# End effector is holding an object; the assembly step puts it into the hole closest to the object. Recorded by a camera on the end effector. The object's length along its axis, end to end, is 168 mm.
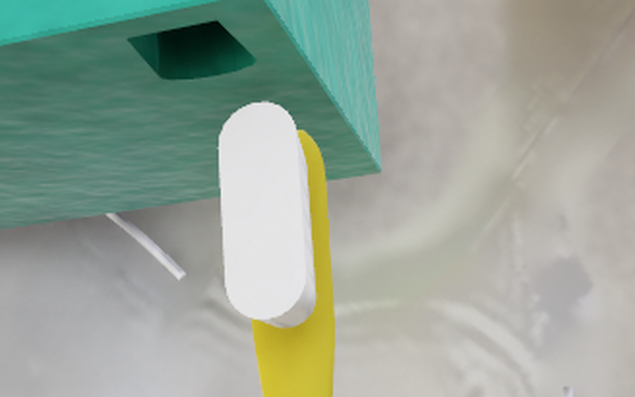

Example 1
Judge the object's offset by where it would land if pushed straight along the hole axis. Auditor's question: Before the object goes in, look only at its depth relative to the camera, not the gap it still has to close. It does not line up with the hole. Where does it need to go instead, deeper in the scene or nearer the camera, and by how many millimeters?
Nearer the camera, 3.2 mm
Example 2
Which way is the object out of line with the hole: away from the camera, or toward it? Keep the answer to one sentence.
It is out of line away from the camera.
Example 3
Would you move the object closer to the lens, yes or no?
Yes
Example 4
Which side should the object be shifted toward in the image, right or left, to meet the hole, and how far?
Left, 9.8 mm
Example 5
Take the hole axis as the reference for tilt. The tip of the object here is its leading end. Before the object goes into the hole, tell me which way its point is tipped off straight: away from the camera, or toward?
Away
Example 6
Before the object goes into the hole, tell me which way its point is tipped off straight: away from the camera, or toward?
Away
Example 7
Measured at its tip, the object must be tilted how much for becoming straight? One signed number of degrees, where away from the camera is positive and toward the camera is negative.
-7.0°
